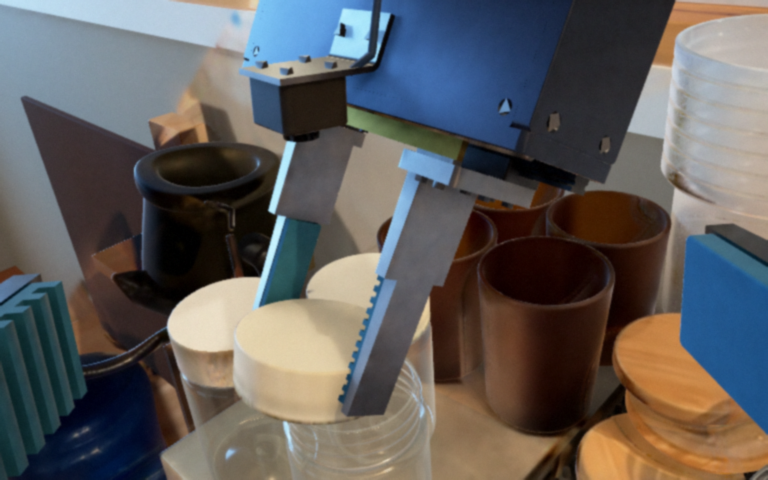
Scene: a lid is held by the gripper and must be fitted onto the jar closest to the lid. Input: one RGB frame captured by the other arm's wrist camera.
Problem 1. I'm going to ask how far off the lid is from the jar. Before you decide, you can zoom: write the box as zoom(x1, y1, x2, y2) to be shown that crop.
zoom(80, 100, 460, 480)
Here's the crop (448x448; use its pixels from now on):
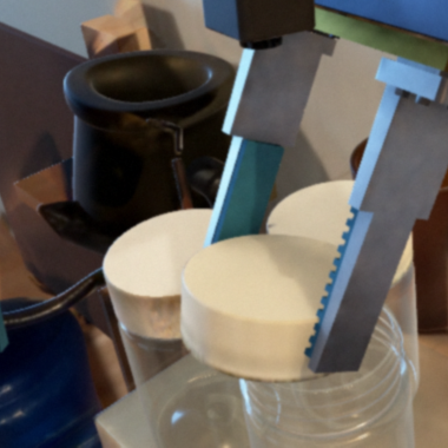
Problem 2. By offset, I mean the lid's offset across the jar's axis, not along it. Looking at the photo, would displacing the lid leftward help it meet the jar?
No
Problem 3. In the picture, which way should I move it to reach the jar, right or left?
right
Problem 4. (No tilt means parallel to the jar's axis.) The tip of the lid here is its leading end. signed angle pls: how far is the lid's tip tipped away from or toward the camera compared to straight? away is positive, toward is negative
-10°
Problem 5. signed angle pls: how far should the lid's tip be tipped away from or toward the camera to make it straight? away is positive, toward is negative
+10°
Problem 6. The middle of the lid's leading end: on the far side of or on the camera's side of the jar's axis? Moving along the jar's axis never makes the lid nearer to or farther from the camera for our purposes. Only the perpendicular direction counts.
camera's side
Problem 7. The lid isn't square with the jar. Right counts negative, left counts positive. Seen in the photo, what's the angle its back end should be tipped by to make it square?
11°
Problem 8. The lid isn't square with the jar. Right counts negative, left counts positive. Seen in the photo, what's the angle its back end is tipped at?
-11°
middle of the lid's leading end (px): x=276, y=328
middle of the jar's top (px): x=319, y=334
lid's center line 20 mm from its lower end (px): x=279, y=274
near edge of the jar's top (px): x=330, y=392
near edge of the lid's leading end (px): x=284, y=383
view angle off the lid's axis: 59°
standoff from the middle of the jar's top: 1.38 cm
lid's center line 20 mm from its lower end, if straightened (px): x=268, y=280
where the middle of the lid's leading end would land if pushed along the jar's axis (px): x=281, y=359
